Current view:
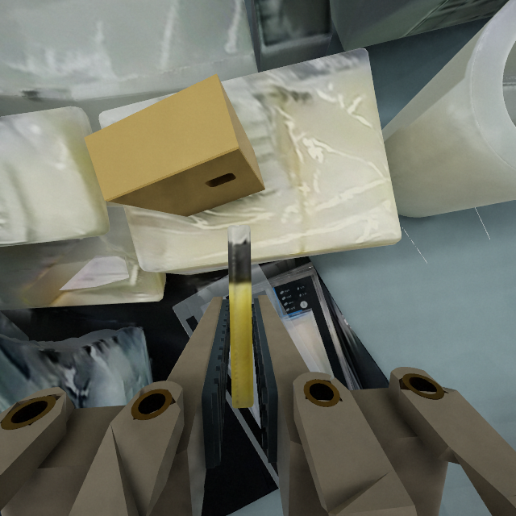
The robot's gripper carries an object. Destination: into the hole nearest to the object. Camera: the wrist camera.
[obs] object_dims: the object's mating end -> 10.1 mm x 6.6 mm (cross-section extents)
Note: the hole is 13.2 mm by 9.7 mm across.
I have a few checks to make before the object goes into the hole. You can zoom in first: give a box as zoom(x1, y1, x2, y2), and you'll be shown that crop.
zoom(140, 120, 310, 290)
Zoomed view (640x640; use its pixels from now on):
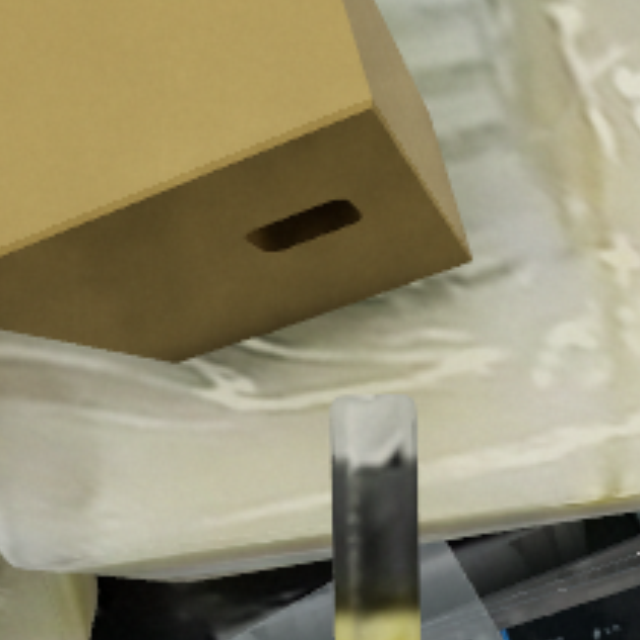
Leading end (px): (373, 395)
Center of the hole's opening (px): (304, 227)
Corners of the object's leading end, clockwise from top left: (328, 394), (416, 393), (414, 397), (332, 398)
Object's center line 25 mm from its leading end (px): (378, 607)
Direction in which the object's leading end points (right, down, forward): [-0.02, -1.00, -0.07]
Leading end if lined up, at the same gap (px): (358, 403)
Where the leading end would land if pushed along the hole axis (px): (318, 214)
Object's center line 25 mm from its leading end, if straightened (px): (435, 599)
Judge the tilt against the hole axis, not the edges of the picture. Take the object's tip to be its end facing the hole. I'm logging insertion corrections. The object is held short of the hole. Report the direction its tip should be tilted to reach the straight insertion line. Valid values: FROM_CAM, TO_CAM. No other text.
FROM_CAM
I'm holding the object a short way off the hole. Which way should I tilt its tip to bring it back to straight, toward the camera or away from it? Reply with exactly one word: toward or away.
away
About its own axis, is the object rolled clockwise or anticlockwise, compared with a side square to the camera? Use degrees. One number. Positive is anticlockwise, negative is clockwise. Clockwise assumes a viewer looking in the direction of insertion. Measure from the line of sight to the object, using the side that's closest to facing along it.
1
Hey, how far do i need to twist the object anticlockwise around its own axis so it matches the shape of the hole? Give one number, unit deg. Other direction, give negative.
14
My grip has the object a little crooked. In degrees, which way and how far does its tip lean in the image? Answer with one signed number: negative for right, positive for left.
-16°
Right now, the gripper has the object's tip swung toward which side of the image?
Right
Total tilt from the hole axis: 16°
